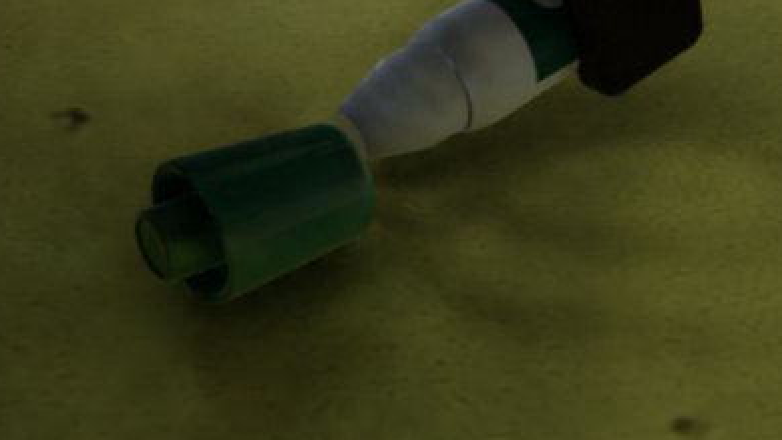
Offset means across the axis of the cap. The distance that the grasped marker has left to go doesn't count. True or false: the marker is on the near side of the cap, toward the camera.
False
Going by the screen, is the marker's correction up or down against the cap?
The correction is down on the screen.
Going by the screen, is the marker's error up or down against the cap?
The error is up on the screen.
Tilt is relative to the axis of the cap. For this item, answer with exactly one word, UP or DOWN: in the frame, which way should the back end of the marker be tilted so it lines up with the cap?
DOWN
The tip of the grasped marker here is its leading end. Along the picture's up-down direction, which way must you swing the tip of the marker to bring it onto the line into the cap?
Upward
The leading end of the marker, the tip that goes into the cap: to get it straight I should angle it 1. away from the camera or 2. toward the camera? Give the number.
2
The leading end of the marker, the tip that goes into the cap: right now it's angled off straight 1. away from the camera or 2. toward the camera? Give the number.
1
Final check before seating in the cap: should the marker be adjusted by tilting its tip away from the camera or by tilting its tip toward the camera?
It should be adjusted by tilting its tip 8° toward the camera.
